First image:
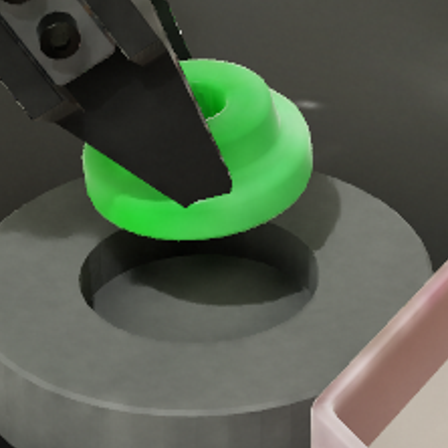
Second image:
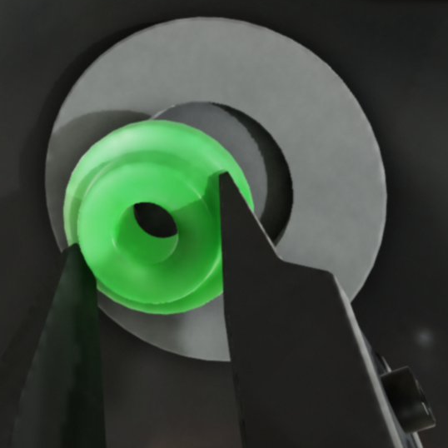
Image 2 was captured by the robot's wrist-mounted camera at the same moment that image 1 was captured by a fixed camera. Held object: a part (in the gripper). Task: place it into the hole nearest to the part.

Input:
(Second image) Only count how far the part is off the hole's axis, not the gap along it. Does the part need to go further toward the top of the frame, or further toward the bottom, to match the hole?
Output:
Further toward the top

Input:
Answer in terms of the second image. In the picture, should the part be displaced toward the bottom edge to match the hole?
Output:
No

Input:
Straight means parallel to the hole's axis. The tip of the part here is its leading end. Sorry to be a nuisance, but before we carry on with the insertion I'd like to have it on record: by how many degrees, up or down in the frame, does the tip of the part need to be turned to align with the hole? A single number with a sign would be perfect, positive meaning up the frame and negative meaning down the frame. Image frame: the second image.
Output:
-3°

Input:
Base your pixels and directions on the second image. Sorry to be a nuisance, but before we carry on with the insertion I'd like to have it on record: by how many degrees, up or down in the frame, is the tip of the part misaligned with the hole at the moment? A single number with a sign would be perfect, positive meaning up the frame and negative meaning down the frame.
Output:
+3°

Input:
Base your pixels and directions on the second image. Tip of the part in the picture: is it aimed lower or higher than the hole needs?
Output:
higher

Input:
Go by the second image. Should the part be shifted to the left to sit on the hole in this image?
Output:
No

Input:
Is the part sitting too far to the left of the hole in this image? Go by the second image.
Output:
Yes

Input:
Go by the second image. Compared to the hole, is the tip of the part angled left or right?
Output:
Left.
